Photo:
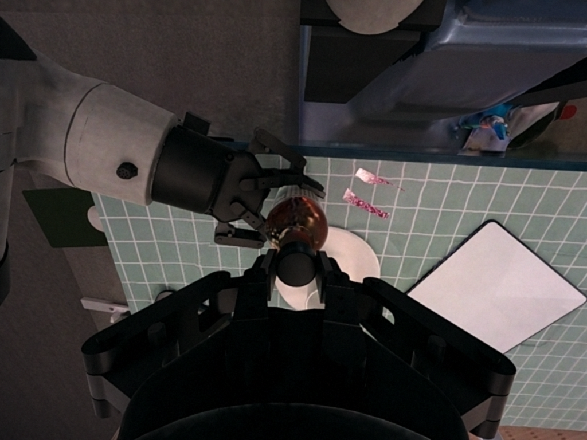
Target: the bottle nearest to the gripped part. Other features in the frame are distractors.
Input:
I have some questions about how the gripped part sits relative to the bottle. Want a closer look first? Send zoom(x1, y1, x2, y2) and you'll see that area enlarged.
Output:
zoom(250, 210, 350, 310)
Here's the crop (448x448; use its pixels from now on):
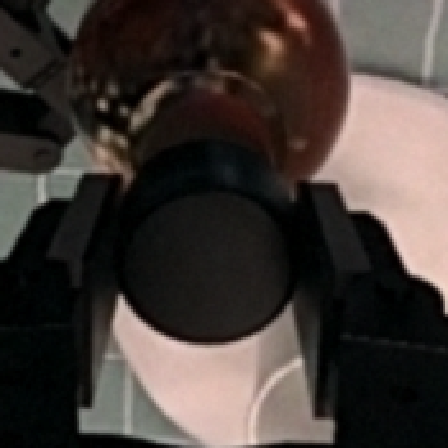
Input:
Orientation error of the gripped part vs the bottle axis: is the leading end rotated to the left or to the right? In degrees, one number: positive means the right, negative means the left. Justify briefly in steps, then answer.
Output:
Leading end at (207, 219)
10 mm back along its center line: (207, 248)
If it were straight, that would be at (206, 251)
The difference has a component of 0.5 px to the right
At about 6.04 px/mm, that's 0.5 / 6.04 = 0.1 mm
Its rear end leans asin(0.1 / 10) = 1° that way, so its leading end points to the left
Answer: -1
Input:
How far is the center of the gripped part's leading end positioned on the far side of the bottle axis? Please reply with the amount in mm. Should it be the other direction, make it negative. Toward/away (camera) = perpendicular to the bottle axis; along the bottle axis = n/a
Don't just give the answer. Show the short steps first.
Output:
Leading end at (207, 219), bottle at (205, 184)
Gap along the axis ≈ 3.4 mm
Pushed straight on, it lands at (207, 208)
Its miss has a component of 24.1 px further from the camera
Scale that way ≈ 4.92 px/mm
Offset = 24.1 / 4.92 = 4.9 mm
Answer: 4.9
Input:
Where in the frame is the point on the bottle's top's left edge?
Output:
(134, 182)
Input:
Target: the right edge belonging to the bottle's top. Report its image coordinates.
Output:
(276, 186)
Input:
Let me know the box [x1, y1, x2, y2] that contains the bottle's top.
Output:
[135, 120, 276, 245]
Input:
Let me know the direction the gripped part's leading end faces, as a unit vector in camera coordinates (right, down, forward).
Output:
[0.02, -0.30, 0.95]
